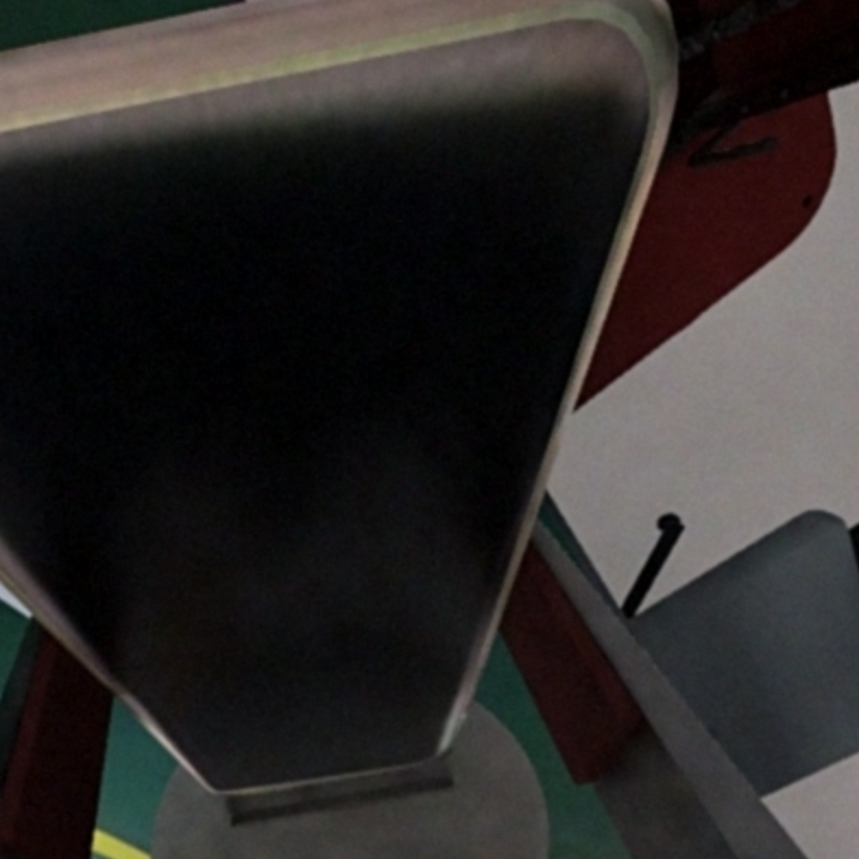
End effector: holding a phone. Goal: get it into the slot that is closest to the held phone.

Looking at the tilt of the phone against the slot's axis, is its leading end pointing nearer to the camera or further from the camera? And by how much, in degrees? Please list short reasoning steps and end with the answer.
If it were straight, the phone would be seen about 40° from end-on
It's seen about 18° from end-on
Its back end leans 40 - 18 = 22° nearer to the camera, so its leading end points further from the camera
Answer: 22° further
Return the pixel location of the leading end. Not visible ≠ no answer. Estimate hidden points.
[332, 767]
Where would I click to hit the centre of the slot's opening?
[338, 791]
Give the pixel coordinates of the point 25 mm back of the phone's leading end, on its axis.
[326, 742]
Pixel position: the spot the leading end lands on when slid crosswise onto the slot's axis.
[334, 770]
